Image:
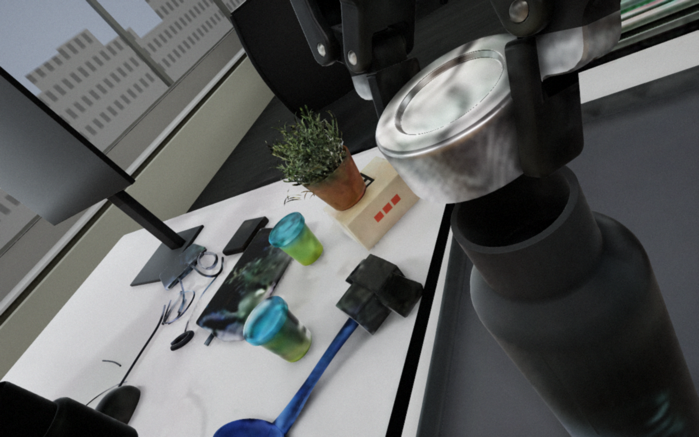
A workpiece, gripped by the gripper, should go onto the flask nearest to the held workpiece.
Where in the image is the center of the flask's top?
(509, 202)
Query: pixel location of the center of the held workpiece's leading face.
(477, 142)
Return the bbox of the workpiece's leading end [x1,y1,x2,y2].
[408, 86, 563, 204]
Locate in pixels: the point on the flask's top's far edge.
(490, 169)
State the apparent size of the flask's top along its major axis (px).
136 px
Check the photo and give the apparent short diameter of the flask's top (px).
84 px
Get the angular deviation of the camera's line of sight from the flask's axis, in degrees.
50°
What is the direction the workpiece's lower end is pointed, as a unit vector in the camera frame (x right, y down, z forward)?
[0.60, 0.61, 0.52]
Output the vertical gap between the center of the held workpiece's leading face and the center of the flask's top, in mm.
28.1 mm
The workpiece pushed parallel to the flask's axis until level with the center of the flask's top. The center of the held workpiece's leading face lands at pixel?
(507, 197)
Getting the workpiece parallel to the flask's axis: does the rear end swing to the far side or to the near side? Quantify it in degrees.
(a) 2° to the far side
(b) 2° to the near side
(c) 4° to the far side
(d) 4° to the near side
a
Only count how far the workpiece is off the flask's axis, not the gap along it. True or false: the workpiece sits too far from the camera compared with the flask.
True
